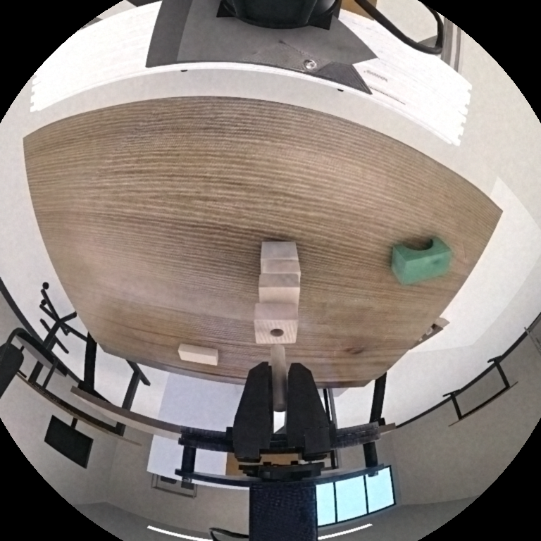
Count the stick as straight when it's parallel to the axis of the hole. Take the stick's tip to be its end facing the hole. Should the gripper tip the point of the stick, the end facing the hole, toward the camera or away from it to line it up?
Toward the camera
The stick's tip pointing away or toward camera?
away
